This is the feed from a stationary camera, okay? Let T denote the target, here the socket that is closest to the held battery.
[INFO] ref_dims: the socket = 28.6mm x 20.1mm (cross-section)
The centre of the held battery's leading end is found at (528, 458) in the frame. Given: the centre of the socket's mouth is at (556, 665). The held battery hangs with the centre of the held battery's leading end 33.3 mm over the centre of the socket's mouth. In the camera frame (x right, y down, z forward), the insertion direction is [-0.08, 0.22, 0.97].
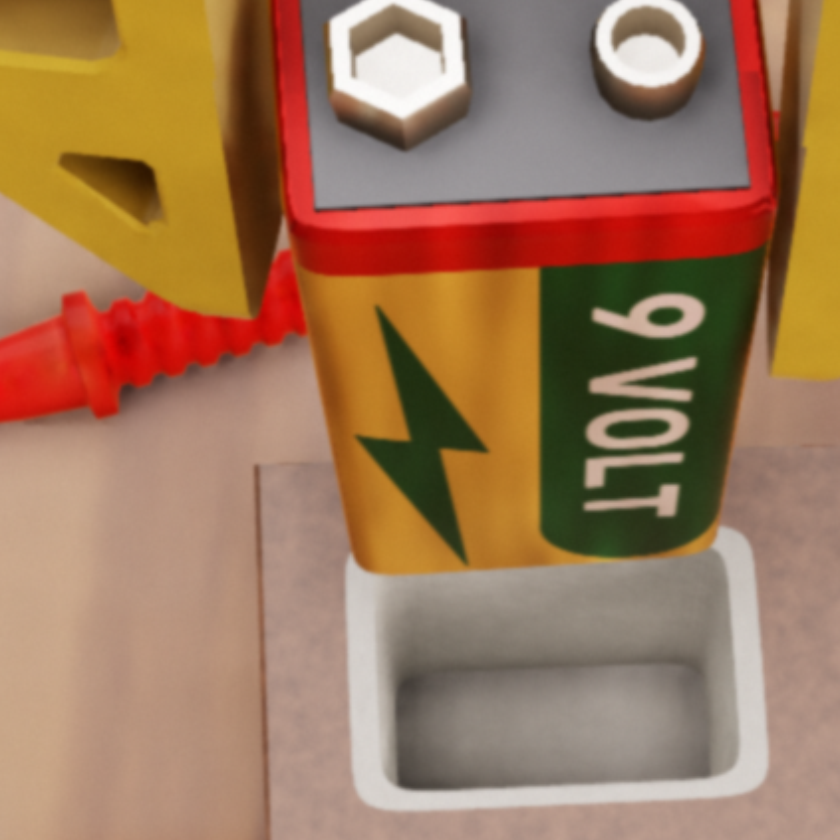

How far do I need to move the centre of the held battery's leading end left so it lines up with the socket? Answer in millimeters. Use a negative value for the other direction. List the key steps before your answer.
Lower end at (528, 458), socket at (556, 665)
Gap along the axis ≈ 33.3 mm
Pushed straight in, it lands at (530, 632)
Its miss has a component of 25.8 px left
Scale that way ≈ 12.53 px/mm
Offset = 25.8 / 12.53 = 2.1 mm
So: -2.1

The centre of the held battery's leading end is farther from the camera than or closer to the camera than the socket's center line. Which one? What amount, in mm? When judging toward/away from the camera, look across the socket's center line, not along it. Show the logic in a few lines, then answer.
Lower end at (528, 458), socket at (556, 665)
Gap along the axis ≈ 33.3 mm
Pushed straight in, it lands at (530, 632)
Its miss has a component of 32.5 px farther from the camera
Scale that way ≈ 11.82 px/mm
Offset = 32.5 / 11.82 = 2.7 mm
So: 2.7 mm farther

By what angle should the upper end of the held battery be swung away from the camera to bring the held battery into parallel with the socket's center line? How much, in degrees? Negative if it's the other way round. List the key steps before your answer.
If it were straight, the held battery would be seen about 24° from end-on
It's seen about 24° from end-on
Its upper end leans 24 - 24 = 0°
So: 0

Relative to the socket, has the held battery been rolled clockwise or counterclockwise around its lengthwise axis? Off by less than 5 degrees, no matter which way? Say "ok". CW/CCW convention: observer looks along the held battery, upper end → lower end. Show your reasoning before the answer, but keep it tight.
Across its lower end, its midline runs from (344, 470) to (709, 447)
Matched to the socket, that would run from (344, 465) to (709, 452)
So it's rolled about 2° counterclockwise
So: ok

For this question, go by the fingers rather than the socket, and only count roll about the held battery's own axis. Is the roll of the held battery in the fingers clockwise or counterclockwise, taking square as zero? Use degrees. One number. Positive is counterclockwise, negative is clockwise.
9
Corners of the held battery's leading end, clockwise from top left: (336, 359), (697, 337), (721, 558), (353, 583)
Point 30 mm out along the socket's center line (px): (559, 516)
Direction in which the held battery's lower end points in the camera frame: [-0.08, 0.21, 0.97]
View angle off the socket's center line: 20 degrees
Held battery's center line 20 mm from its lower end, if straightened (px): (526, 317)
